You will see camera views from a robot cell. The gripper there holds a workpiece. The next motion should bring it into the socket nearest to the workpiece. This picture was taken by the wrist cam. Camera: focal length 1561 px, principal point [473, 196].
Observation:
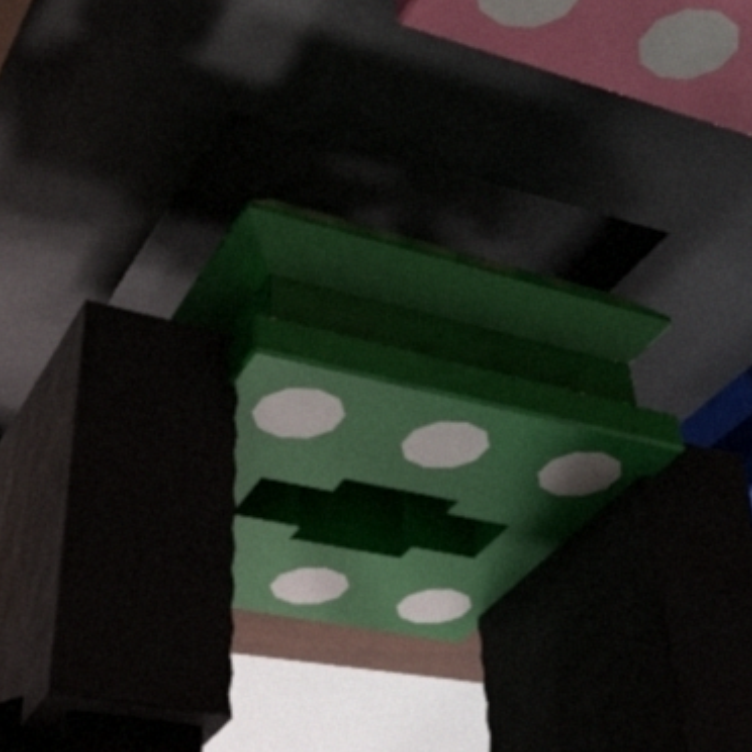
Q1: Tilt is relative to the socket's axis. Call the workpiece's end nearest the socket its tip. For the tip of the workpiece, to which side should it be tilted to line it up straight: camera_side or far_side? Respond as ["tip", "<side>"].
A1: ["tip", "camera_side"]
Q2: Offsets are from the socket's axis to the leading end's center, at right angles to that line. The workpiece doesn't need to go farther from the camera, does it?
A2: Yes, it does.
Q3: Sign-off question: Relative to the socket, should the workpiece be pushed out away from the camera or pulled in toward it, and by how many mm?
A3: Out away from the camera, 0.8 mm
